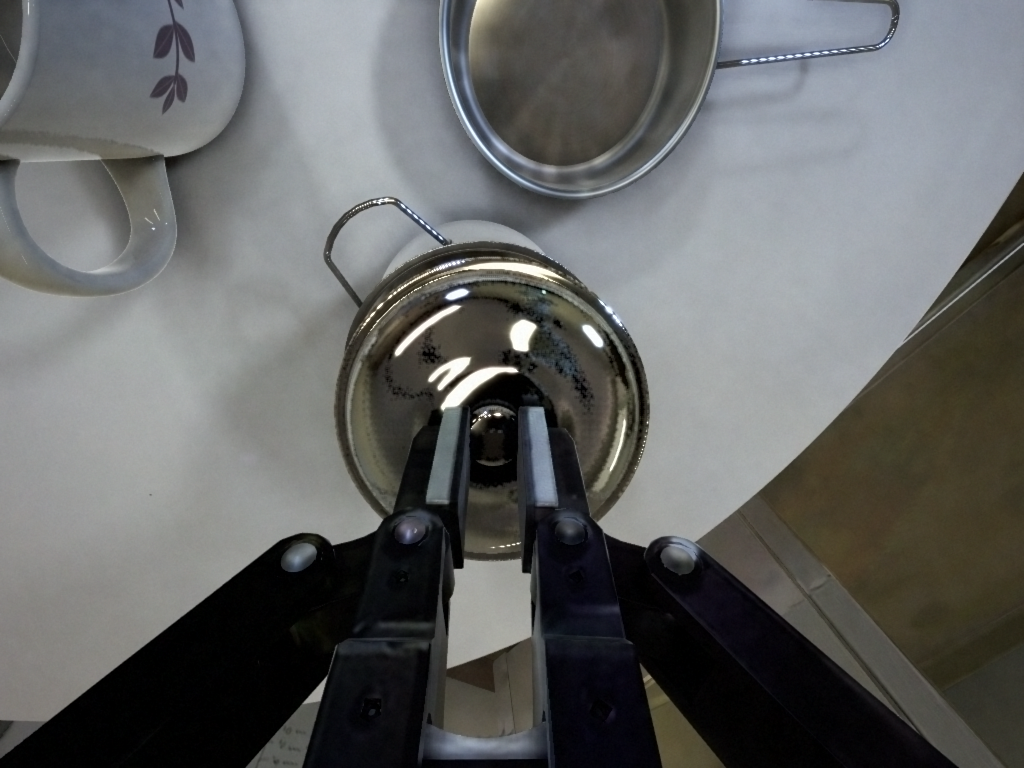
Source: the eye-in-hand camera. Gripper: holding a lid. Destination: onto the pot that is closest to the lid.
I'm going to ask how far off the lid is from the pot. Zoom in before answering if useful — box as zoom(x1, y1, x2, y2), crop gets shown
zoom(150, 120, 700, 670)
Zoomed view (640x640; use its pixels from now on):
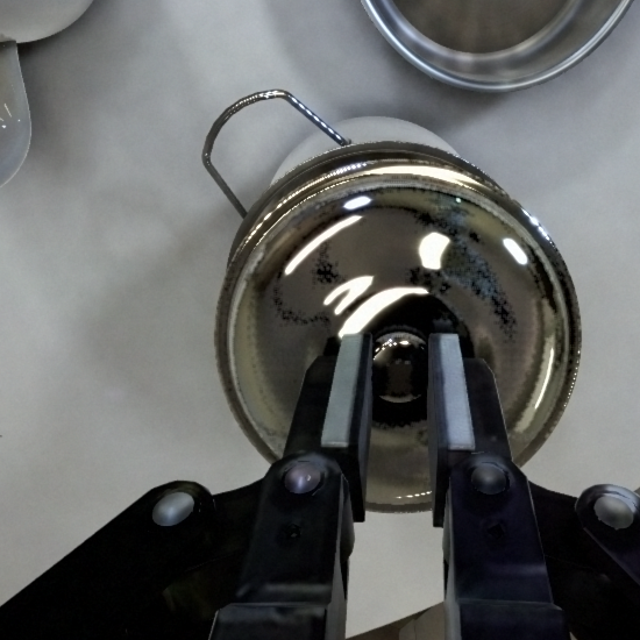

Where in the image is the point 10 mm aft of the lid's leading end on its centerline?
[399, 360]

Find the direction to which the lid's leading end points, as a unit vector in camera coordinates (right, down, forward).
[-0.03, -0.21, 0.98]

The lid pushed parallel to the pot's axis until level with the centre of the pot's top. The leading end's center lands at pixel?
[391, 301]

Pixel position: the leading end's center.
[399, 348]

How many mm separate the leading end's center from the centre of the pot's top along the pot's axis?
26.7 mm

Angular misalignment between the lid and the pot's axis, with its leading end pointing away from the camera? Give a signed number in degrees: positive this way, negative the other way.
17

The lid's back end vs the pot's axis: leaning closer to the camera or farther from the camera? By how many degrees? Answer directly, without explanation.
17° closer

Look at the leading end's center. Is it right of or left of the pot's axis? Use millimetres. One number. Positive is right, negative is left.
1.0

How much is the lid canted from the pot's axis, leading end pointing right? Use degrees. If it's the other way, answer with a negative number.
3

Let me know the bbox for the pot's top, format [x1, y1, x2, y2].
[224, 140, 538, 422]

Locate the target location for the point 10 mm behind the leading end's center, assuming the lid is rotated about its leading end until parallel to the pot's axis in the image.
[403, 370]

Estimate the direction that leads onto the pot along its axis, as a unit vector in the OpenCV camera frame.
[-0.13, -0.46, 0.88]
